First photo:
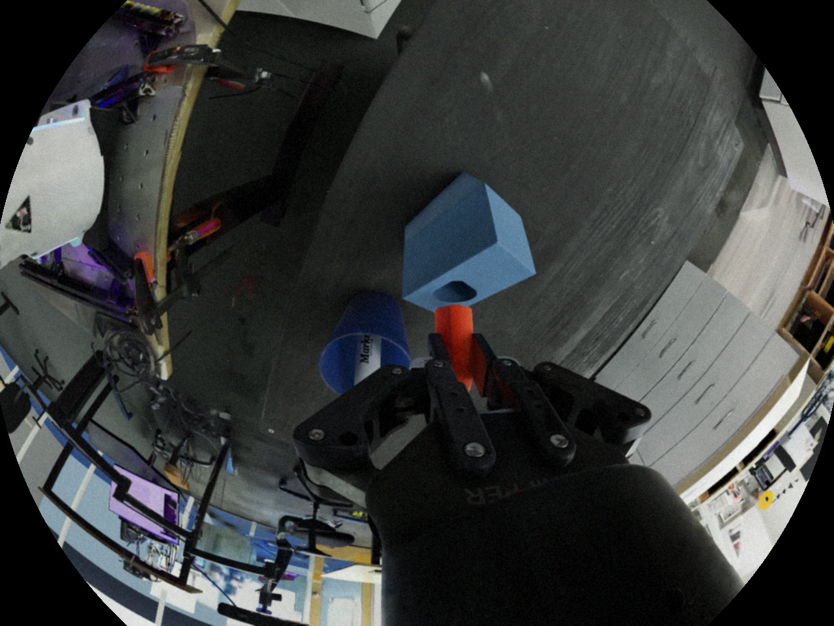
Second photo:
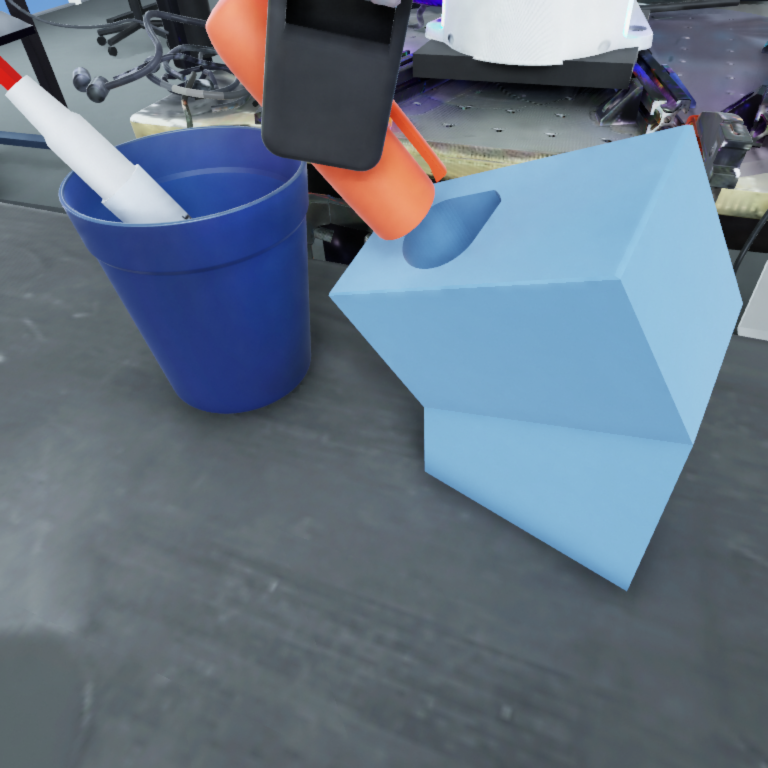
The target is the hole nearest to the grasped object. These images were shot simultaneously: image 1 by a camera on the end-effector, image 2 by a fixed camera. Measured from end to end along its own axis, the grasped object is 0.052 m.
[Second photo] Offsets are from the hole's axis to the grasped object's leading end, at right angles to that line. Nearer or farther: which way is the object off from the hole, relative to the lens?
Farther

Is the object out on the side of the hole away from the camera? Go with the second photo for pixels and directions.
Yes

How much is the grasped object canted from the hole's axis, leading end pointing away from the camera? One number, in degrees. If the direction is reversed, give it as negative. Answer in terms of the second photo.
0

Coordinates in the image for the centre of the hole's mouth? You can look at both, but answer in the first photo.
[455, 293]

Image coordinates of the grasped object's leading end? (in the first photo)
[453, 309]

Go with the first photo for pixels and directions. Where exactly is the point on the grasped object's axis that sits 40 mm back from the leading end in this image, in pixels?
[456, 374]

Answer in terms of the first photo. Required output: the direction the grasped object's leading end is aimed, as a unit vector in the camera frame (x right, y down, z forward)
[-0.01, -0.93, 0.36]

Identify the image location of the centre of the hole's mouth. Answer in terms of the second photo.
[444, 228]

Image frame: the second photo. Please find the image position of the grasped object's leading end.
[407, 205]

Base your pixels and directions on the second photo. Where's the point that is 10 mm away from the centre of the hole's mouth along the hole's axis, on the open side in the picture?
[422, 193]

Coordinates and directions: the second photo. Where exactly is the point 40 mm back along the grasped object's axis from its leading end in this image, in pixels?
[274, 52]

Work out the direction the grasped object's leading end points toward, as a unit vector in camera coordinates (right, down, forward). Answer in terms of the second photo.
[0.64, 0.54, 0.55]

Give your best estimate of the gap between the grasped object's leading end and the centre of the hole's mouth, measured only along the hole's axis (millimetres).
9.0 mm

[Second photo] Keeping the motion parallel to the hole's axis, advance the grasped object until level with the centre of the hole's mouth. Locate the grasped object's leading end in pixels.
[428, 236]

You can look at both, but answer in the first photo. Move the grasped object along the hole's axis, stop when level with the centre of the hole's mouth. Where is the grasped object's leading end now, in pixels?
[452, 296]
